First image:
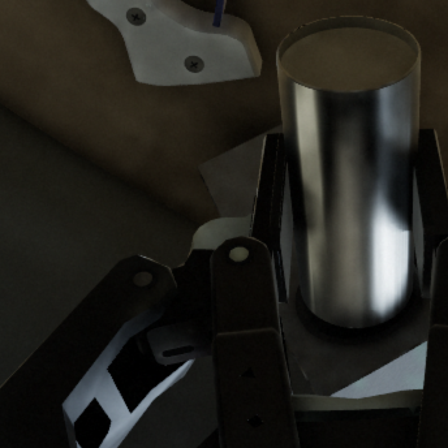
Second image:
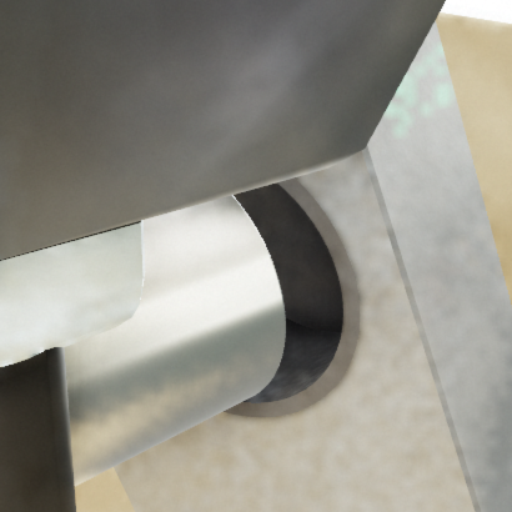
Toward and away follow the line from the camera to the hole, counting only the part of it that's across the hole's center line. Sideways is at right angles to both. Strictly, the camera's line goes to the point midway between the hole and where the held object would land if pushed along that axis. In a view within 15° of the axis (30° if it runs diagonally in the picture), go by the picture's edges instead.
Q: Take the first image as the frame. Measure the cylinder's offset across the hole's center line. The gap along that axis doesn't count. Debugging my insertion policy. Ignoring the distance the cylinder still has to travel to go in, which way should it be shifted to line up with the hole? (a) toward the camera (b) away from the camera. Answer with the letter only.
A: b
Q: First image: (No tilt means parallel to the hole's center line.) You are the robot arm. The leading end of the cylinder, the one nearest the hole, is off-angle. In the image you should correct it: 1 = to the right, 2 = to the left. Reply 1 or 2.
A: 1
